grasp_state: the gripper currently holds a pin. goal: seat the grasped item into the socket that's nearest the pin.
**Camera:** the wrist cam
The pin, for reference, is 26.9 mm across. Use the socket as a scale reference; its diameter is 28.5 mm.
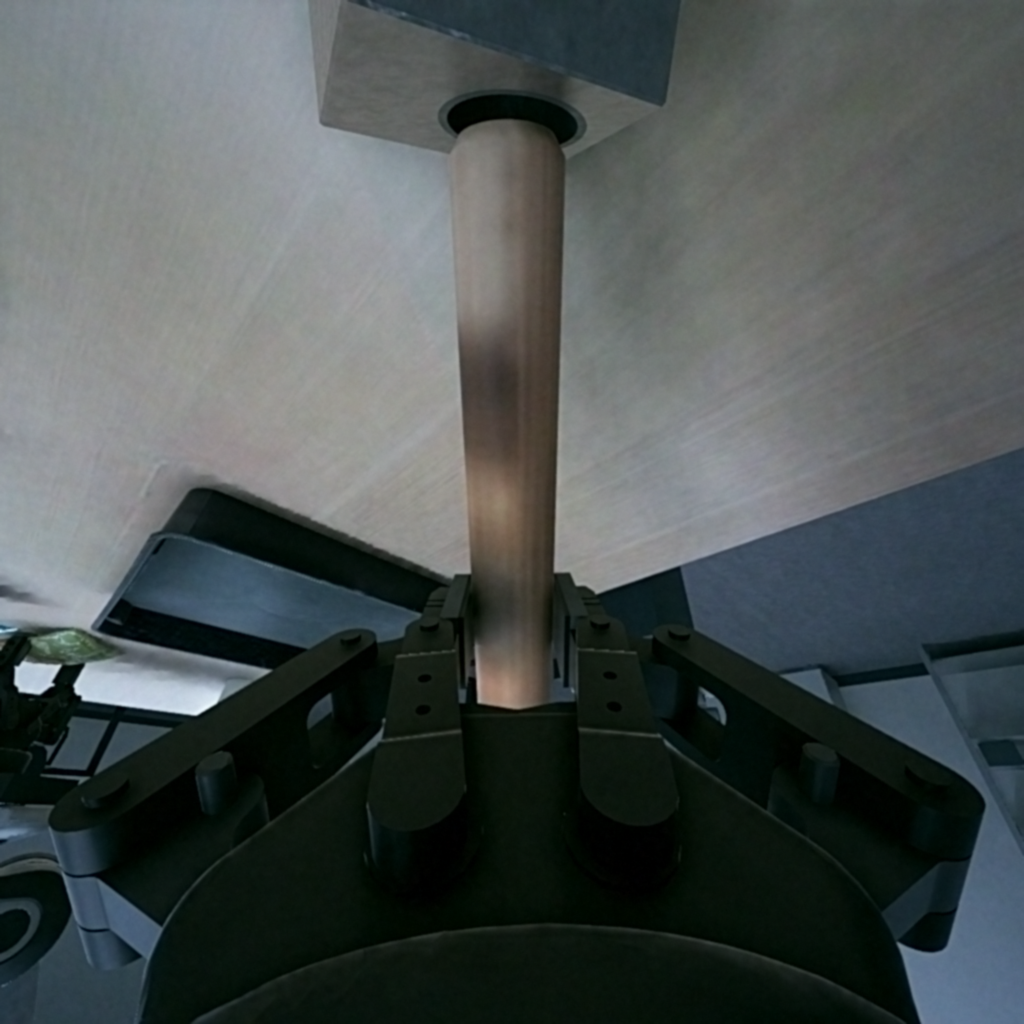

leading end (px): (506, 140)
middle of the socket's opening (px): (512, 126)
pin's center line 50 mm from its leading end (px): (509, 371)
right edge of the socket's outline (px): (577, 131)
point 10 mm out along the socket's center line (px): (510, 181)
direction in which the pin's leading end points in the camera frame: [-0.01, -0.92, -0.39]
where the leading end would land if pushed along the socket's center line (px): (506, 131)

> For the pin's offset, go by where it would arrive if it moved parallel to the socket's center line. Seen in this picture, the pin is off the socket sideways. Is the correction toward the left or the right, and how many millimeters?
Toward the right, 1 mm

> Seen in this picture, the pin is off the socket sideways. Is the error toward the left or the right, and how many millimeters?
Toward the left, 1 mm

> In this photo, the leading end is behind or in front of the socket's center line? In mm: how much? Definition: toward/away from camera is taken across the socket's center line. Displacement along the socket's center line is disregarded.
behind, 3 mm

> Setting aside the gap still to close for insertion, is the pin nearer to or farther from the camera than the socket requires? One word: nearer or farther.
farther

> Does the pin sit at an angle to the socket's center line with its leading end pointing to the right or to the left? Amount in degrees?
left, 4°

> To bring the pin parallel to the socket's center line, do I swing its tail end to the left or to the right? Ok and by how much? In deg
left, 4°
